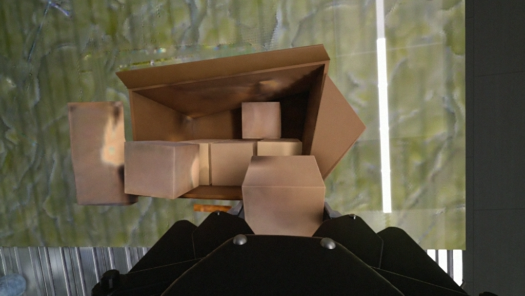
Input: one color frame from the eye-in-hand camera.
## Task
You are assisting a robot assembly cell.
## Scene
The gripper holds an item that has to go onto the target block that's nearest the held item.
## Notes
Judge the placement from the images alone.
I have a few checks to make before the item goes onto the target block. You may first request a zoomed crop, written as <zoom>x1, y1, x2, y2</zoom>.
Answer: <zoom>220, 100, 350, 230</zoom>
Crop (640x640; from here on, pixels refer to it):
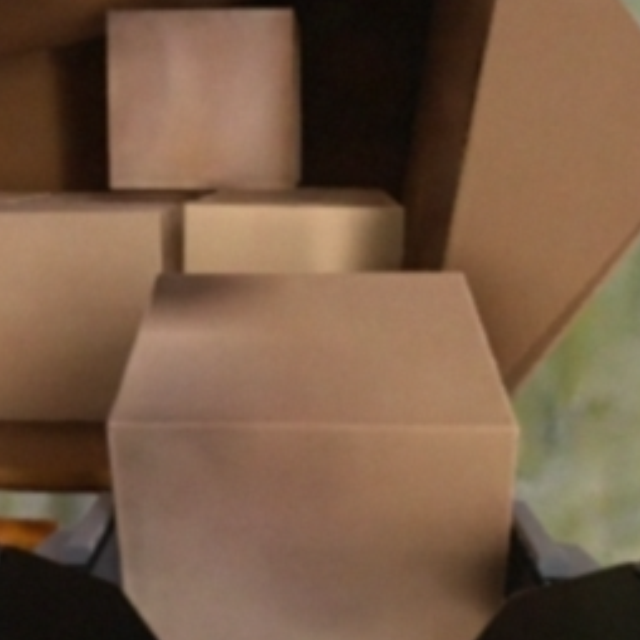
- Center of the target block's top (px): (290, 314)
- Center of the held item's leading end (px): (308, 397)
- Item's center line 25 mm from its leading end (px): (308, 468)
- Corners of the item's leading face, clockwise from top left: (156, 272), (462, 270), (449, 513), (173, 508)
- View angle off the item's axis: 31°
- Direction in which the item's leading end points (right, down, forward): [0.09, -0.38, 0.92]
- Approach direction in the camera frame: [0.12, -0.09, 0.99]

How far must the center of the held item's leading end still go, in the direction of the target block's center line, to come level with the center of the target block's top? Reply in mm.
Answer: Can't tell exactly from nearly end-on: roughly 25 to 51 mm. A side view would settle it.
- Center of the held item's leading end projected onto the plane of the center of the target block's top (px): (312, 350)

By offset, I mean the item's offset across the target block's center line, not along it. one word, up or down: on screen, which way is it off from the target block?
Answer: down

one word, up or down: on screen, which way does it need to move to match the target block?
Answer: up

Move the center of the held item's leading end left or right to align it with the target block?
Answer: Left

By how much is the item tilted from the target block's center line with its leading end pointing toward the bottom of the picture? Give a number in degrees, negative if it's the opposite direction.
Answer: -17

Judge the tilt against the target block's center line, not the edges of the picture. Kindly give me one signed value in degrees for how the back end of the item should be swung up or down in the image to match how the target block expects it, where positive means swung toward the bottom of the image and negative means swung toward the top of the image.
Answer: -17°

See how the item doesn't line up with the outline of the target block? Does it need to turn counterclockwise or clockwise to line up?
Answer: clockwise
